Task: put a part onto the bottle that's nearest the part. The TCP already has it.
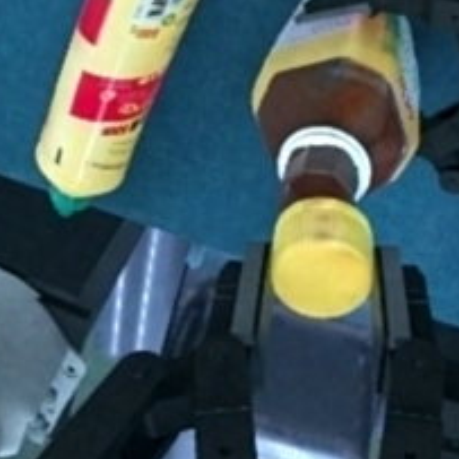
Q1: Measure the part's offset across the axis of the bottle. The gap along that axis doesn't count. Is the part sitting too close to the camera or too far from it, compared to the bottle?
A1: Too far

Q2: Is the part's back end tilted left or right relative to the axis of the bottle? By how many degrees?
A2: right, 5°

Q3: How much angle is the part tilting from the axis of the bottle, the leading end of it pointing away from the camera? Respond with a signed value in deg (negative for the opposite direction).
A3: -4

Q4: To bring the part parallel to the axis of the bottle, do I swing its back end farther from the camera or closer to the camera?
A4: closer

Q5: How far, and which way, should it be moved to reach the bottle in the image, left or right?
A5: 3 mm left

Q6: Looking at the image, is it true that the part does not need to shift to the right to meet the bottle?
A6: Yes

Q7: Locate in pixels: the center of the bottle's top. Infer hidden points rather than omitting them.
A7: (316, 202)

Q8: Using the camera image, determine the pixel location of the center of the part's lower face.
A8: (321, 238)

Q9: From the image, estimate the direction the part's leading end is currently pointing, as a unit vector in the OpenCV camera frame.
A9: [0.02, -0.65, 0.76]

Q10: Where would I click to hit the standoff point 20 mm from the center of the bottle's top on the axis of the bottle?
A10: (308, 241)

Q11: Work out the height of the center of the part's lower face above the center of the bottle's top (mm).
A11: 7 mm

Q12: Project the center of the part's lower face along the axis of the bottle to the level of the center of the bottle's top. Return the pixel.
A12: (324, 225)
